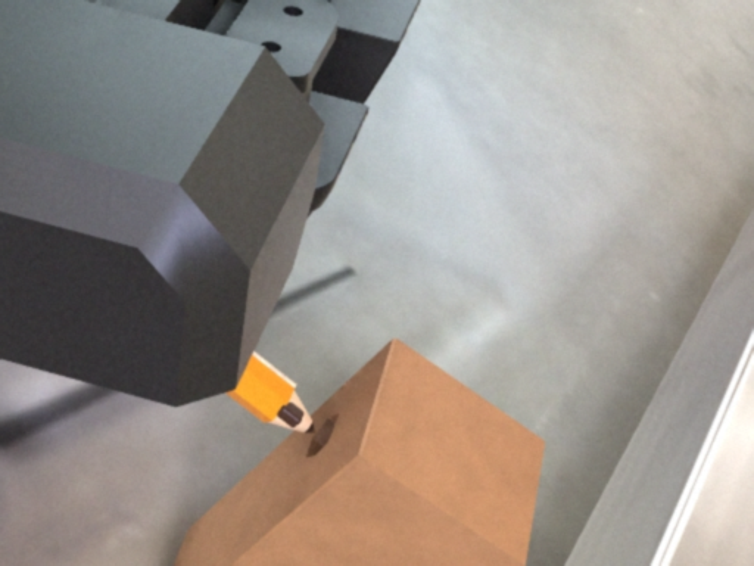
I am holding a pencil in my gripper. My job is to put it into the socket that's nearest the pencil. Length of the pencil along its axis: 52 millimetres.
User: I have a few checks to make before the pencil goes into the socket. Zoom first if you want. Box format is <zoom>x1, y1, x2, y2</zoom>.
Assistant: <zoom>200, 330, 370, 500</zoom>
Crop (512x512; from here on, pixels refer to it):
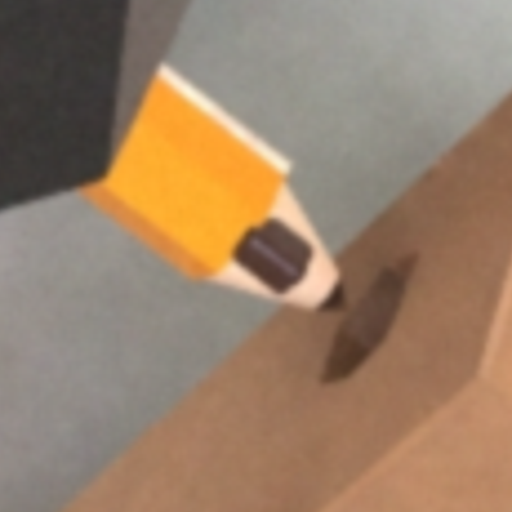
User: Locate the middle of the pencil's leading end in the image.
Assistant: (351, 312)
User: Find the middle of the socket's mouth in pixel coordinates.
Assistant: (369, 319)
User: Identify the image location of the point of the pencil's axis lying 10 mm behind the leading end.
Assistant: (239, 225)
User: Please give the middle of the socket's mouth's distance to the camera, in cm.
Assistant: 29.9 cm
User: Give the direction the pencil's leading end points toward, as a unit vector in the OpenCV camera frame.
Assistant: [0.75, 0.62, 0.25]
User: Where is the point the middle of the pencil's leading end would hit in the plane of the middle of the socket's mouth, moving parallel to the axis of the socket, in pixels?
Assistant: (367, 322)
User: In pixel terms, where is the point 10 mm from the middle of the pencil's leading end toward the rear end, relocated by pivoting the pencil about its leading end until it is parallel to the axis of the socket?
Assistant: (233, 233)
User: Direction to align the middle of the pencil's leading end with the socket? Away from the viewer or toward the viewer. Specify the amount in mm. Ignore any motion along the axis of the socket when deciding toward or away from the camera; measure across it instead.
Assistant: 0.1 mm away
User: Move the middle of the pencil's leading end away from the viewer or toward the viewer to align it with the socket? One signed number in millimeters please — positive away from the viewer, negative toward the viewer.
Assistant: 0.1
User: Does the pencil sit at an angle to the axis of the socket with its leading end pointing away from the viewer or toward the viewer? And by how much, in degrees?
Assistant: 1.1° away
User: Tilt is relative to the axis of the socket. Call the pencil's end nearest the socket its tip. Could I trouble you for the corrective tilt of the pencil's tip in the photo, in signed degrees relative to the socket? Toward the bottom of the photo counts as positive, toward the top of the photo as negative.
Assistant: -4.2°
